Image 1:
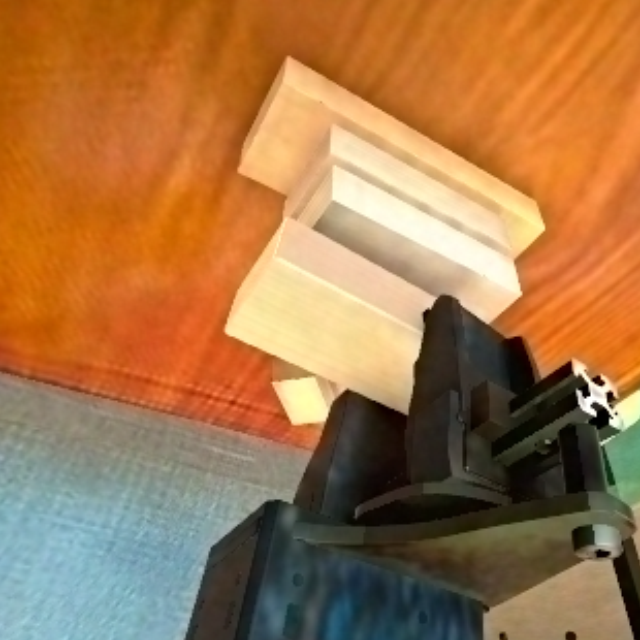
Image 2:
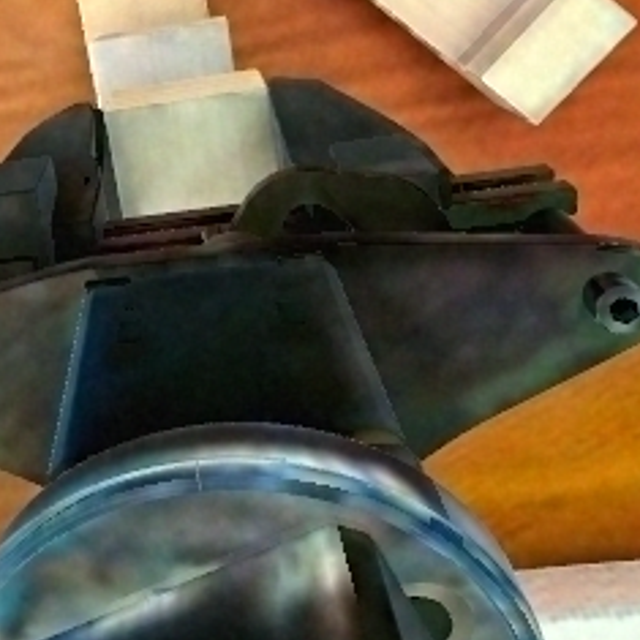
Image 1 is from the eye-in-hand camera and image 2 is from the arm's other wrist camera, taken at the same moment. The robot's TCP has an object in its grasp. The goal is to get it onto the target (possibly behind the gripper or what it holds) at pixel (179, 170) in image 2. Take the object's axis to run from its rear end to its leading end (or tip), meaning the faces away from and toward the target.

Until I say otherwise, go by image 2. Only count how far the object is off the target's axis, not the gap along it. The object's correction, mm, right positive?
-6.7 mm

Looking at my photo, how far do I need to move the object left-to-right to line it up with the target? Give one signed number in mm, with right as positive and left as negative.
-6.7 mm

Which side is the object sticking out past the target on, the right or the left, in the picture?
right

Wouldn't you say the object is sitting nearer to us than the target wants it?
No

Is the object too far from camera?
Yes

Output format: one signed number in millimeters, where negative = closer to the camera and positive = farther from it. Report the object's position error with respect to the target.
7.5

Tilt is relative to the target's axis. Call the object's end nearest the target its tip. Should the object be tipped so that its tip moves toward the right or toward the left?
Its tip should move toward the right.

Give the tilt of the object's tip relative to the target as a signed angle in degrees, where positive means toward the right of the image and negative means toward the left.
-4°

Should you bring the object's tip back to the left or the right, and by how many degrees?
The right, 4°

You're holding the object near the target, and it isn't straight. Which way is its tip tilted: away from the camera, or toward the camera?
toward
